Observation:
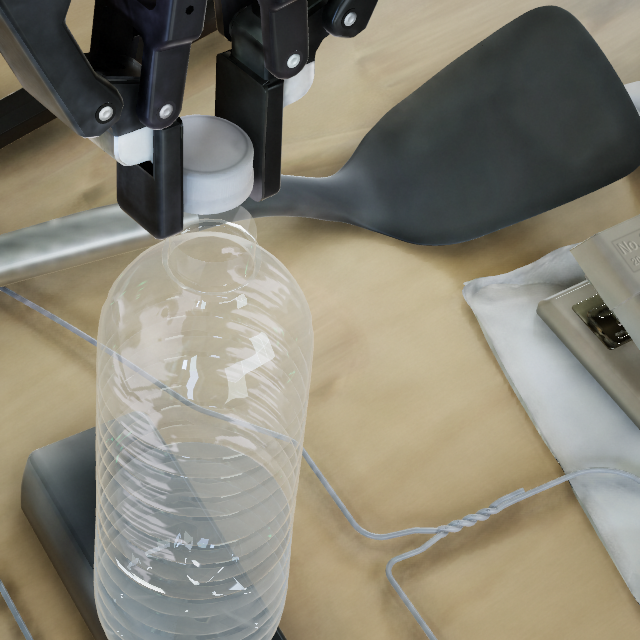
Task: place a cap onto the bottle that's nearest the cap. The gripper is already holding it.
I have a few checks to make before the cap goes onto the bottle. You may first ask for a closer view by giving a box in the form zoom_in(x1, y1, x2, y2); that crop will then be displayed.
zoom_in(120, 90, 380, 350)
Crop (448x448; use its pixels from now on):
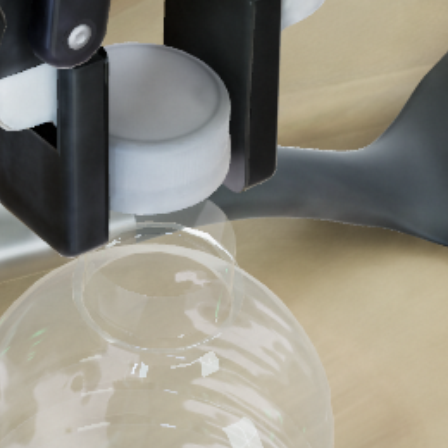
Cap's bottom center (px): (137, 155)
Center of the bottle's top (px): (157, 281)
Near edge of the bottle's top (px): (154, 347)
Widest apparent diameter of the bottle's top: 173 px
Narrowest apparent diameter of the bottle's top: 129 px
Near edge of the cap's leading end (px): (134, 215)
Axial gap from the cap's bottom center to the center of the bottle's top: 28 mm
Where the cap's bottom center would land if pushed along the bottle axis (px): (131, 277)
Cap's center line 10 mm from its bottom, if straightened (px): (139, 110)

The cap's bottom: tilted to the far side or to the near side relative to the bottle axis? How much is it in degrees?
Near side, 7°

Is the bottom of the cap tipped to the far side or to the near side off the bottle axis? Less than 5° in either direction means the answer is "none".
Near side

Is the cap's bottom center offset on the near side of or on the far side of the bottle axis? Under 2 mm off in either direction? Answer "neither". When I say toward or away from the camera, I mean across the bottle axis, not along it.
neither

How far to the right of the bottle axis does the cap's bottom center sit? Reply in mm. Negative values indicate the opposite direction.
-4

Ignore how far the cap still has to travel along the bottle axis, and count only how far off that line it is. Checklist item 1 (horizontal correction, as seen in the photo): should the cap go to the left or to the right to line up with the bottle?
Right
